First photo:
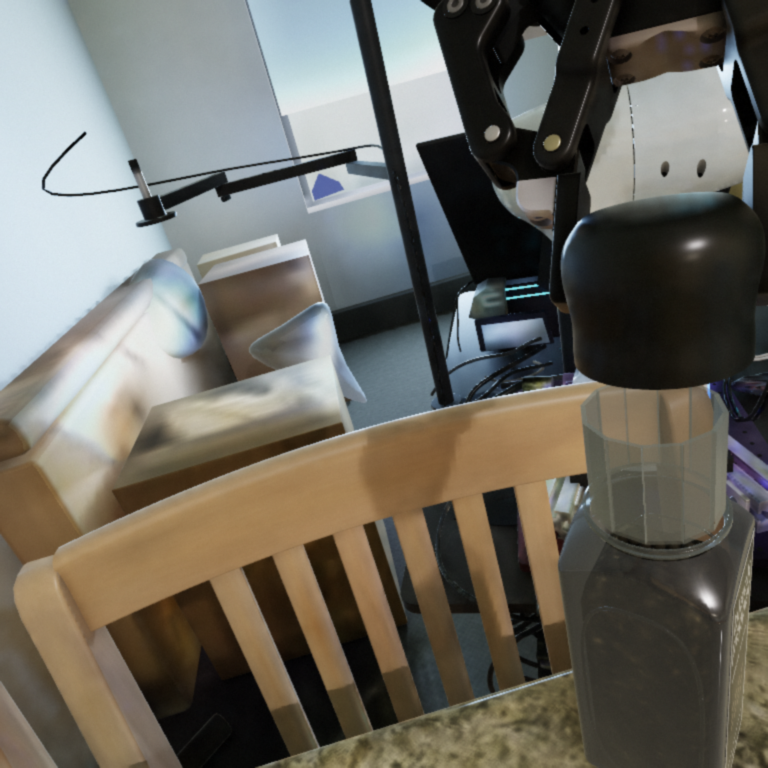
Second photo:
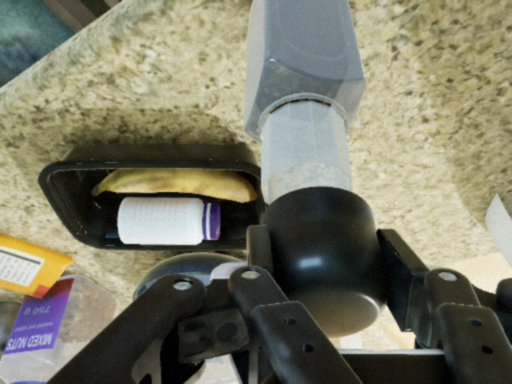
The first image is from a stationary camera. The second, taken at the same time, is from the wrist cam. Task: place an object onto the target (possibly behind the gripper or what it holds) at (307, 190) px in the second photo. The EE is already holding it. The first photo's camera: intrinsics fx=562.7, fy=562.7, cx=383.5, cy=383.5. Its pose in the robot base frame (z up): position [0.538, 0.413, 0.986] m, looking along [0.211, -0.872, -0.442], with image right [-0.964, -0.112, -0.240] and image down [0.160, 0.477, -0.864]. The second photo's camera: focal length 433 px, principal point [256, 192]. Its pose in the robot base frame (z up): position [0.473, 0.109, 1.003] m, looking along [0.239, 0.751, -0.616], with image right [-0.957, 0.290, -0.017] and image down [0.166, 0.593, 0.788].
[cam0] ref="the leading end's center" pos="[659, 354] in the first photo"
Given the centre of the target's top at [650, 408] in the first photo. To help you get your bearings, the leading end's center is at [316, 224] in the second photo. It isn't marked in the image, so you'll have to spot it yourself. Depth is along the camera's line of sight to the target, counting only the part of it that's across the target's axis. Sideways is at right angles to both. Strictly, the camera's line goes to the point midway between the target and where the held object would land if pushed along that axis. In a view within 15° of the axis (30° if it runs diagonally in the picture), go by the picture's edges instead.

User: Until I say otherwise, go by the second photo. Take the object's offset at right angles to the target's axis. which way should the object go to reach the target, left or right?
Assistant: left

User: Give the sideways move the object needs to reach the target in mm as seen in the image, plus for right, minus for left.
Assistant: -2.9 mm

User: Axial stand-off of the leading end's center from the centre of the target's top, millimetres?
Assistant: 18.2 mm

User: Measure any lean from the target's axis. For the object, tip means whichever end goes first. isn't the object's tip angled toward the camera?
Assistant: no

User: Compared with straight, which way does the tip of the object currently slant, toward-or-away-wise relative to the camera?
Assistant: Away from the camera

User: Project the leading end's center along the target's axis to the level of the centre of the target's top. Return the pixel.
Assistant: [313, 190]

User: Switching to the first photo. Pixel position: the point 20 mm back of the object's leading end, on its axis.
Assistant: [656, 287]

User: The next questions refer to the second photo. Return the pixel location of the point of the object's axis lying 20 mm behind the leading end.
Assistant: [320, 265]

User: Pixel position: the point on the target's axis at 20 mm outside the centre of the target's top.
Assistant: [309, 228]

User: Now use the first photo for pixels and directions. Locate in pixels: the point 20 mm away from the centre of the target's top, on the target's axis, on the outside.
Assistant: [648, 349]

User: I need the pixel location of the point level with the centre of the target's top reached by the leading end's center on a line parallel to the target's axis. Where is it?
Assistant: [660, 407]

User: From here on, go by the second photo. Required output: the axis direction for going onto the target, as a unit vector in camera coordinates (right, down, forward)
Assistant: [0.02, -0.79, 0.62]
